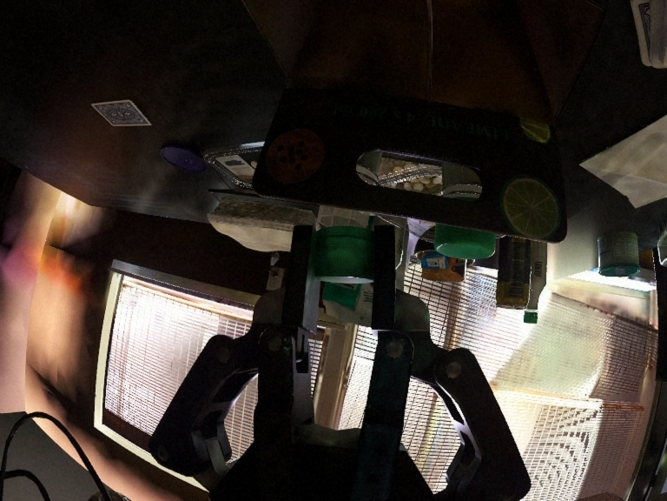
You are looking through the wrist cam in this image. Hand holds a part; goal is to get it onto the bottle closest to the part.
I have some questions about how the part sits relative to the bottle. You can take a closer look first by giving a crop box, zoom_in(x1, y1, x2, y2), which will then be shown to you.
zoom_in(290, 170, 410, 290)
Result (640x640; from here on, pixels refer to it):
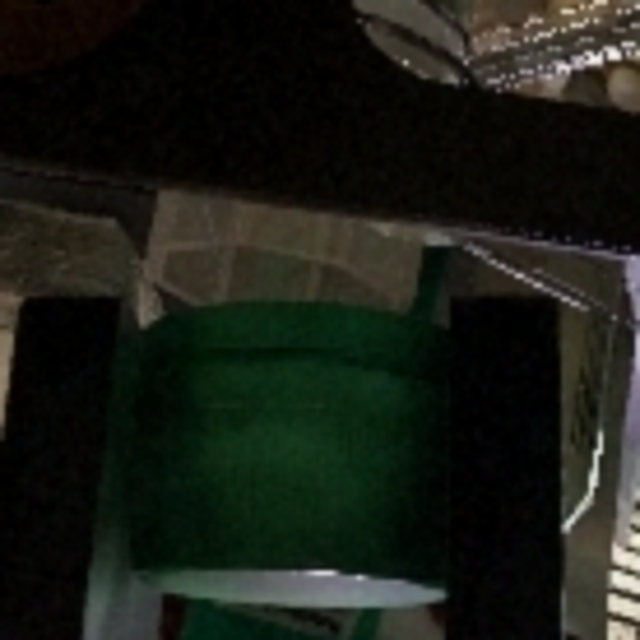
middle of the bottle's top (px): (275, 289)
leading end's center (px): (305, 347)
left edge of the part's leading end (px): (137, 337)
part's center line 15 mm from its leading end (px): (296, 546)
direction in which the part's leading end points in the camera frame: [0.05, -0.98, 0.21]
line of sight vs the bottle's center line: 72 deg
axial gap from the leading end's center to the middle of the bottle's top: 0.0035 m
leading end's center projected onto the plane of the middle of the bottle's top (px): (313, 303)

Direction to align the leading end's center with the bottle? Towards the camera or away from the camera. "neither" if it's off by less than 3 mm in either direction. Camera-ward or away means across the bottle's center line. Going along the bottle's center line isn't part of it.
neither

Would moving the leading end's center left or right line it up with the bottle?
left

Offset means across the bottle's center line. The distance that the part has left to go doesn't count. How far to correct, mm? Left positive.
3.0 mm
